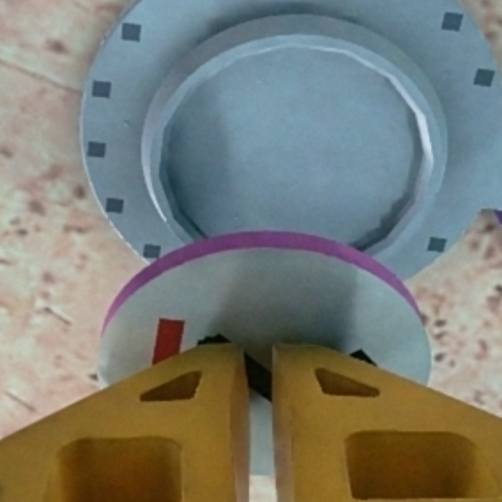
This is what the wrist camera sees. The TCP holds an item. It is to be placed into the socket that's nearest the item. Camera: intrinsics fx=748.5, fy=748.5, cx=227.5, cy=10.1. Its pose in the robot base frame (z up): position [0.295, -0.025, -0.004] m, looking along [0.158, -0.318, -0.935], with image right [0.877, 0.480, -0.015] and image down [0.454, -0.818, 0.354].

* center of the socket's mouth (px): (295, 168)
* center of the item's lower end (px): (262, 351)
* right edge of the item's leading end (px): (424, 340)
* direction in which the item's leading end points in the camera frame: [0.00, -0.45, 0.89]
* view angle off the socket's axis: 33 degrees
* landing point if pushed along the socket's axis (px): (257, 203)

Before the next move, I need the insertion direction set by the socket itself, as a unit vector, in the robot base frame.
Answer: [0.00, 0.00, -1.00]

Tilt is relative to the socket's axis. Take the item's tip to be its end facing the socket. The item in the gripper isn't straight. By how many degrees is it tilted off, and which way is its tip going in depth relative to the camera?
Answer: 6°, tip toward the camera

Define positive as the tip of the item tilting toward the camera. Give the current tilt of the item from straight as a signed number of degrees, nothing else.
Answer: 6

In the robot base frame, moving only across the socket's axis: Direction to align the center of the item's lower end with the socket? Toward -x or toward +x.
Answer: +x

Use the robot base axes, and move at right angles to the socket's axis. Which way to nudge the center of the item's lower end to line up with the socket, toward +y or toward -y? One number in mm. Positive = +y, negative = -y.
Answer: 8.6

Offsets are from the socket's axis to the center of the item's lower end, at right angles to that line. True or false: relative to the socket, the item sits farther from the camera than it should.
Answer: True

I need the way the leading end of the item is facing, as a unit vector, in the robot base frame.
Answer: [-0.06, 0.08, -0.99]
